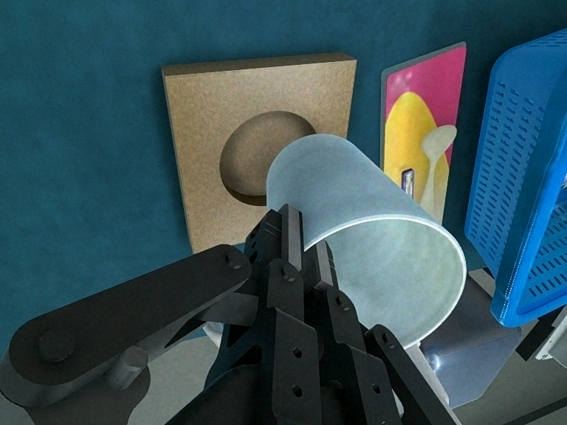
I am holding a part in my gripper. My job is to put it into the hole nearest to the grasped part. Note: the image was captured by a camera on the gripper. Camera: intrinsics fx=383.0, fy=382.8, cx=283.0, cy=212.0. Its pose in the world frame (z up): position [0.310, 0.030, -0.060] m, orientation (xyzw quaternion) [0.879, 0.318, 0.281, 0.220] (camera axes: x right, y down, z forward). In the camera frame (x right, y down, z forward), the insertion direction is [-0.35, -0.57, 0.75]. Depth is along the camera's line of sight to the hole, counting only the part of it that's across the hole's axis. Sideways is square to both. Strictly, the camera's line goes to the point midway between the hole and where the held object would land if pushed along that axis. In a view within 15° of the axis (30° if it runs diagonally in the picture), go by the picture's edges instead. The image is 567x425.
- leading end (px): (316, 181)

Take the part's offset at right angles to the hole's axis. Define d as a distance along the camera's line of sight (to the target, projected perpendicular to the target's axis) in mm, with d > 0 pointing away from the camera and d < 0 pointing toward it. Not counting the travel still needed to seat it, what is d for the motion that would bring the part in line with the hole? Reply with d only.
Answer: -10.9

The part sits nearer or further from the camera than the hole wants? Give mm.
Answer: Further, 10.9 mm.
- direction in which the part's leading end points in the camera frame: [-0.13, -0.53, 0.84]

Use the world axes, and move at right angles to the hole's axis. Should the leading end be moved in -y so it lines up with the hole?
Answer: yes
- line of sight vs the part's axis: 30 degrees

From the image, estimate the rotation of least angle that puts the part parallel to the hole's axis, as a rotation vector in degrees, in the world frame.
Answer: [-6, 13, 0]
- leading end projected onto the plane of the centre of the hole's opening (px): (297, 158)

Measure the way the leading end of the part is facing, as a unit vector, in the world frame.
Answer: [0.22, 0.10, -0.97]
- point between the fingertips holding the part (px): (289, 239)

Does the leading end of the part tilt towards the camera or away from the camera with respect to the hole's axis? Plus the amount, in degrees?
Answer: 11 degrees away

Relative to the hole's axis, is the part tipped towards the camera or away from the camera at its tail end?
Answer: towards
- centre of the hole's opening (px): (271, 162)
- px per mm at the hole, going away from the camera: 1.2
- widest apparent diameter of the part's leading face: 101 px
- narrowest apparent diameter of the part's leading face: 87 px

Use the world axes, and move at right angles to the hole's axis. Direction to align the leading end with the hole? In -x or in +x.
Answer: -x

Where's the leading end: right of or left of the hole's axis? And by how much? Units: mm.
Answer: 15.3 mm right

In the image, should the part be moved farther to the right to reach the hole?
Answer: No
